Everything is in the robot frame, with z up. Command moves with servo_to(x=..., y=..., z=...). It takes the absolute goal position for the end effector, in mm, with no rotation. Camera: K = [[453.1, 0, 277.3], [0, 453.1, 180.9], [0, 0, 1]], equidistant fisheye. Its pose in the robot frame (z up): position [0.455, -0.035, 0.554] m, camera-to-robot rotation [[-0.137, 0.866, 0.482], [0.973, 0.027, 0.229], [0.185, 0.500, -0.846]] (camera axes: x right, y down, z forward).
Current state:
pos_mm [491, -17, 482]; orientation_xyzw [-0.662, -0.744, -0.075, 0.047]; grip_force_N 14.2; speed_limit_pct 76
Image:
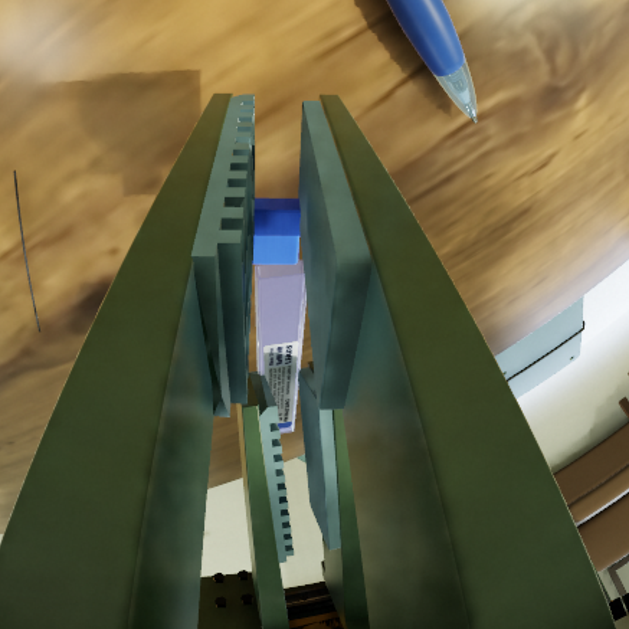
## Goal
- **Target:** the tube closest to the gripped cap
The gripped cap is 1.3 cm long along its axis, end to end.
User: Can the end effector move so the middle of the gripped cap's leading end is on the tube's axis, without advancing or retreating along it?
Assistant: servo_to(x=491, y=-15, z=481)
